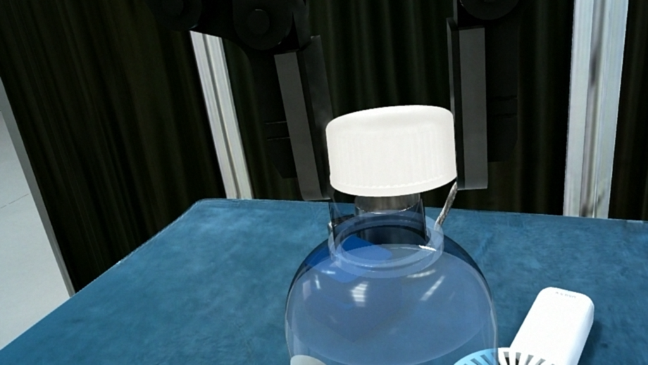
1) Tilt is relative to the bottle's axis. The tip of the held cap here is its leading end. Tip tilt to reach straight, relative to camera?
6° away from the camera.
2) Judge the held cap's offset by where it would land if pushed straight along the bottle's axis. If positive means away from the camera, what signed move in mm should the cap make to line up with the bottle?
+4.5 mm
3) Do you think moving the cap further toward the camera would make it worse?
Yes
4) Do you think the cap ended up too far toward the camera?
Yes
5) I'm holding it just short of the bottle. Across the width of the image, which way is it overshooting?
To the right.
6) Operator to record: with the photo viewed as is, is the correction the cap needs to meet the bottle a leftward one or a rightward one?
Leftward
